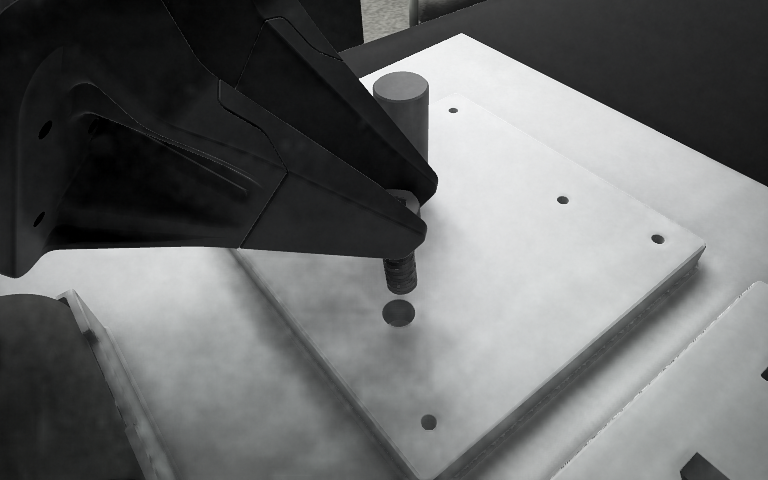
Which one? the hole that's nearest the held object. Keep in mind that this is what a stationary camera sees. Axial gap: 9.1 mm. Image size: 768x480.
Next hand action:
Swing the held object's upper end 3° to the right, pivoting on its leading end. Shift the held object 1 mm to the left and 3 mm toward the viewer. Then slide it straight in.
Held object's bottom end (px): (402, 283)
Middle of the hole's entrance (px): (398, 312)
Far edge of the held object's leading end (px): (401, 271)
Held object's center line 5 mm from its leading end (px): (400, 271)
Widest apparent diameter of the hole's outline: 32 px
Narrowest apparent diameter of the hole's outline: 27 px
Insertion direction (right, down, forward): [0.05, 0.67, 0.74]
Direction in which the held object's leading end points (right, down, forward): [0.11, 0.68, 0.73]
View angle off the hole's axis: 35°
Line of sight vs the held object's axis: 38°
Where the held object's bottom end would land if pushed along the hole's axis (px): (403, 303)
